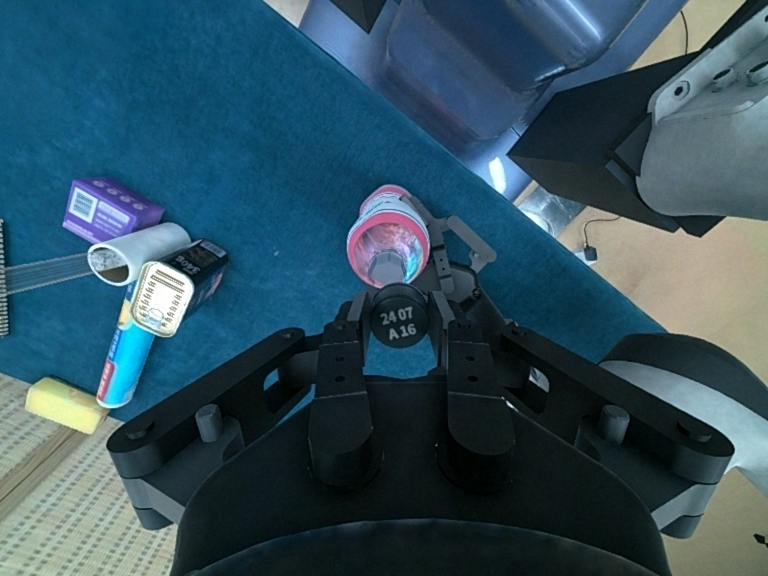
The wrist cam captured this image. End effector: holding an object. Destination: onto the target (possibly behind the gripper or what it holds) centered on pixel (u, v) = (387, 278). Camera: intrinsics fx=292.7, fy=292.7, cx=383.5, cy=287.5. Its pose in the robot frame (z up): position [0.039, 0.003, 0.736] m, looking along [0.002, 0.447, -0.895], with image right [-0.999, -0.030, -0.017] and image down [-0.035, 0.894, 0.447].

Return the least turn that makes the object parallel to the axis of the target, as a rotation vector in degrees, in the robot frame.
[-7, -1, 0]

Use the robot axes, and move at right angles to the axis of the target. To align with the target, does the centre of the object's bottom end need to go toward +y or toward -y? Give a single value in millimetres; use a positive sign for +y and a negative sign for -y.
-4.1

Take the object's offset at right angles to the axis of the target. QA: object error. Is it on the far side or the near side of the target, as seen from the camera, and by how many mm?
Far side, 4.5 mm

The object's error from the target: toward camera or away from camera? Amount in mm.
Away from camera, 4.5 mm.

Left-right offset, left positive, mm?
-6.4 mm

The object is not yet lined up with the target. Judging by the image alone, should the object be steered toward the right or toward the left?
Toward the left

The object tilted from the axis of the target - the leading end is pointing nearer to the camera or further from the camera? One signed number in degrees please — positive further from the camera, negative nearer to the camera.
7

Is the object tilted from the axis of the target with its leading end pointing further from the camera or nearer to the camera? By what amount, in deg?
further, 7°

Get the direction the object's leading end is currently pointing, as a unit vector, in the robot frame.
[-0.02, 0.11, -0.99]

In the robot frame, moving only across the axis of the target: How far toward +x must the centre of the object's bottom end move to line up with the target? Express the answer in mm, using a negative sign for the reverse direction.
6.6
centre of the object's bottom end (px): (398, 308)
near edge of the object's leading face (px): (398, 281)
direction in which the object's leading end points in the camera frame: [0.03, -0.34, 0.94]
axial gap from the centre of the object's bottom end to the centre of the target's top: 30.0 mm
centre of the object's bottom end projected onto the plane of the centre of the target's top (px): (397, 284)
